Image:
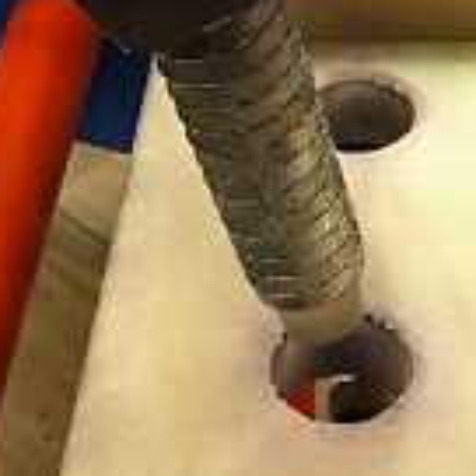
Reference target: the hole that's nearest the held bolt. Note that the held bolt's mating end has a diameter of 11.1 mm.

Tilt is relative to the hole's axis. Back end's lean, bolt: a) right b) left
b

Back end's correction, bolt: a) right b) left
a

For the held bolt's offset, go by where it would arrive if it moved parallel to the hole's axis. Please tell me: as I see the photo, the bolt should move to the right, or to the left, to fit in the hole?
To the right

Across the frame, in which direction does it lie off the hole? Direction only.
left

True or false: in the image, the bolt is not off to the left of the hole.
False
